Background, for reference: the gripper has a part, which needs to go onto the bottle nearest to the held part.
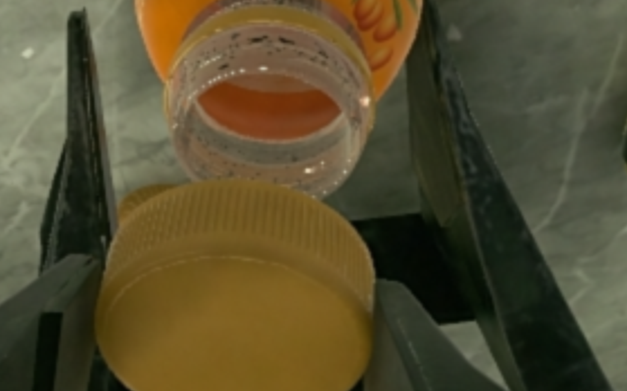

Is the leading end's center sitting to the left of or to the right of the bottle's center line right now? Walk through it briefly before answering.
Leading end at [241, 278], bottle at [266, 143]
Gap along the axis ≈ 34.5 mm
Pushed straight on, it lands at [255, 134]
Its miss has a component of 12.2 px to the left
Scale that way ≈ 5.52 px/mm
Offset = 12.2 / 5.52 = 2.2 mm
So: Left
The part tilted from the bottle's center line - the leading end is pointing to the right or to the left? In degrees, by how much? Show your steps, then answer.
Leading end at [241, 278]
10 mm back along its center line: [234, 330]
If it were straight, that would be at [235, 330]
The difference has a component of 1.0 px to the left
At about 6.99 px/mm, that's 1.0 / 6.99 = 0.1 mm
Its back end leans asin(0.1 / 10) = 1° that way, so its leading end points to the right
So: Right, 1°
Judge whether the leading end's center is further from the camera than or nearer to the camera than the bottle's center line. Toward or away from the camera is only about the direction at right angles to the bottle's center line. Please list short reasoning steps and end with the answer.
Leading end at [241, 278], bottle at [266, 143]
Gap along the axis ≈ 34.5 mm
Pushed straight on, it lands at [255, 134]
Its miss has a component of 8.0 px nearer to the camera
Scale that way ≈ 4.25 px/mm
Offset = 8.0 / 4.25 = 1.9 mm
So: Nearer
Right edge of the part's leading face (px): [373, 290]
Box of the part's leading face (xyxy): [107, 178, 374, 363]
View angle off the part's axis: 47°
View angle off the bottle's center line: 40°
